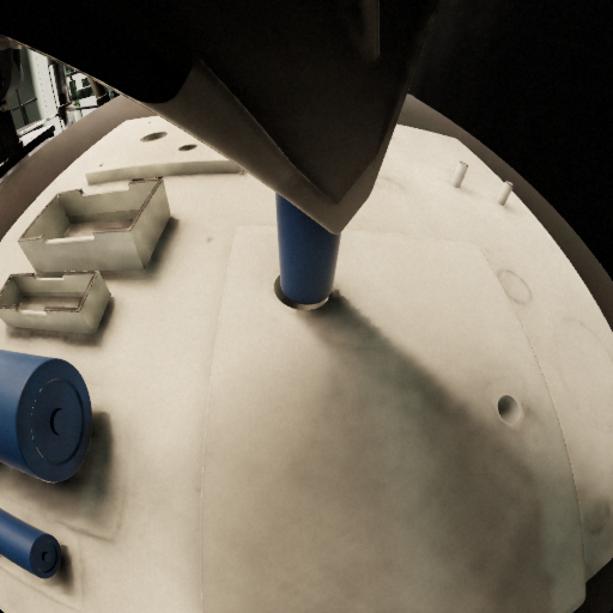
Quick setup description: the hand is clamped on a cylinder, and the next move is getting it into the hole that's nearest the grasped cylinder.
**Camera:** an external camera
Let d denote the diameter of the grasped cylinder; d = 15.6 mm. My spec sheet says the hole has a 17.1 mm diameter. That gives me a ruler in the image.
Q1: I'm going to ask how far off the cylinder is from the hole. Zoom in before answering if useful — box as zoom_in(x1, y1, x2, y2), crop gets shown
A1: zoom_in(220, 190, 370, 340)
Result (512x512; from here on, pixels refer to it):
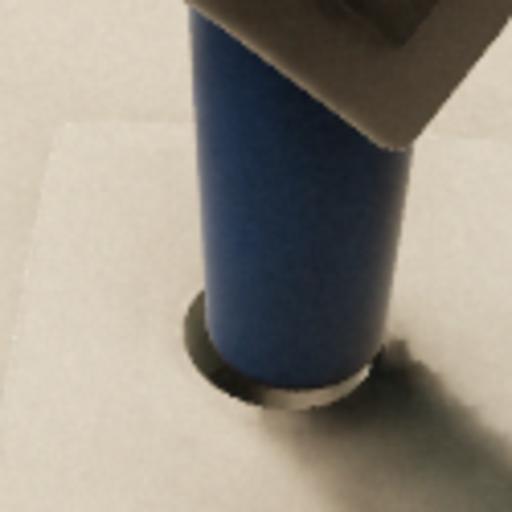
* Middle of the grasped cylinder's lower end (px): (296, 320)
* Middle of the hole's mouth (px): (280, 331)
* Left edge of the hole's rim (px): (185, 319)
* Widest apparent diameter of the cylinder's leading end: 179 px
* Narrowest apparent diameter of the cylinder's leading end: 140 px
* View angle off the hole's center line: 42 degrees
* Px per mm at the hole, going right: 11.2
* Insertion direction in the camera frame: [-0.09, 0.62, 0.78]
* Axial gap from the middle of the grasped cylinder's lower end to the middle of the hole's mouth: 3 mm
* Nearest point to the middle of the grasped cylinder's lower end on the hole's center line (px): (283, 311)
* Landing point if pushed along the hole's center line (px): (293, 341)
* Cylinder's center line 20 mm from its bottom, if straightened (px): (322, 136)
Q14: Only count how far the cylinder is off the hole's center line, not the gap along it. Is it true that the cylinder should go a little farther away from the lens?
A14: Yes
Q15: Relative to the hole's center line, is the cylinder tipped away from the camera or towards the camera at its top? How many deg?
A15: Towards, 5 degrees
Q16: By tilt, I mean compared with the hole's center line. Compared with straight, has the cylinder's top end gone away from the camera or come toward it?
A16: Toward
